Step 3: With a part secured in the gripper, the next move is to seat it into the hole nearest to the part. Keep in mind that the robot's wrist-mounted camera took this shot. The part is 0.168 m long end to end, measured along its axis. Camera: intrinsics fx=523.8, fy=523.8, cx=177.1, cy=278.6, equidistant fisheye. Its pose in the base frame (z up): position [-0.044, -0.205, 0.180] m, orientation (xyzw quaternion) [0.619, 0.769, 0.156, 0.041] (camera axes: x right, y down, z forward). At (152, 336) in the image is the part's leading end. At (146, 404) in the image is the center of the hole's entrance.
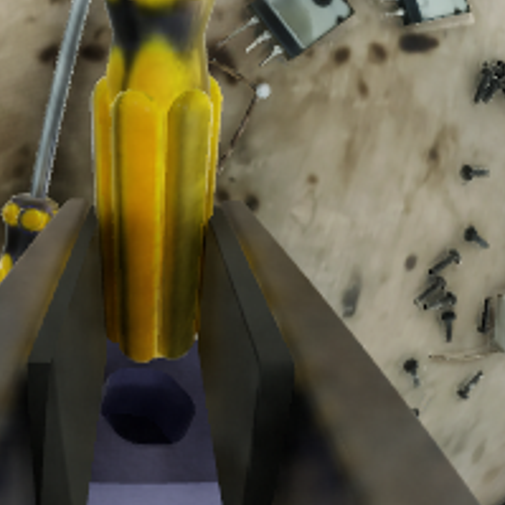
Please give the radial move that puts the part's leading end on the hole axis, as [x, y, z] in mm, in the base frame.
[2.9, 1.3, 7.4]
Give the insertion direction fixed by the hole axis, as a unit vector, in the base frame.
[0.93, 0.00, -0.36]
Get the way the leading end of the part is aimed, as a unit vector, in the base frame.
[0.91, 0.22, -0.35]
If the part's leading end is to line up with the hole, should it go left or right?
Right
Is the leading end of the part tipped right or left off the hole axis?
Right
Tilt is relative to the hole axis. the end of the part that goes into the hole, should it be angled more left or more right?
left
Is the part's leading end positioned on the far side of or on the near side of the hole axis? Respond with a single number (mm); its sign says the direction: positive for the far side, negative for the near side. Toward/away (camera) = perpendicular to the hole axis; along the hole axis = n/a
+7.4
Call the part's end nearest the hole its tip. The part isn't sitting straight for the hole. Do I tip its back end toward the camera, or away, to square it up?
Away
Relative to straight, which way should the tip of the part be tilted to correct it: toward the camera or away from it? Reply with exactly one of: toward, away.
toward
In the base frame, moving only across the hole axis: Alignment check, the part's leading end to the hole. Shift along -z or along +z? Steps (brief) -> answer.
Move right ≈ 3.2 mm, along [0.09, 0.97, 0.22]
Move to the far side ≈ -7.4 mm, along [-0.35, 0.24, -0.91]
z: 3.2 × 0.22 + -7.4 × -0.91 = 7.4 mm
So: +z
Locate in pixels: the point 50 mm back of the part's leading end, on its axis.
(157, 74)
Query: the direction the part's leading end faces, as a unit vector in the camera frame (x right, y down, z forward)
[-0.04, 0.79, 0.61]
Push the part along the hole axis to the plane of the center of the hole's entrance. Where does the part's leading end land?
(140, 373)
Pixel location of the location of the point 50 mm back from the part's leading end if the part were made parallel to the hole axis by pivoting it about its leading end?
(236, 85)
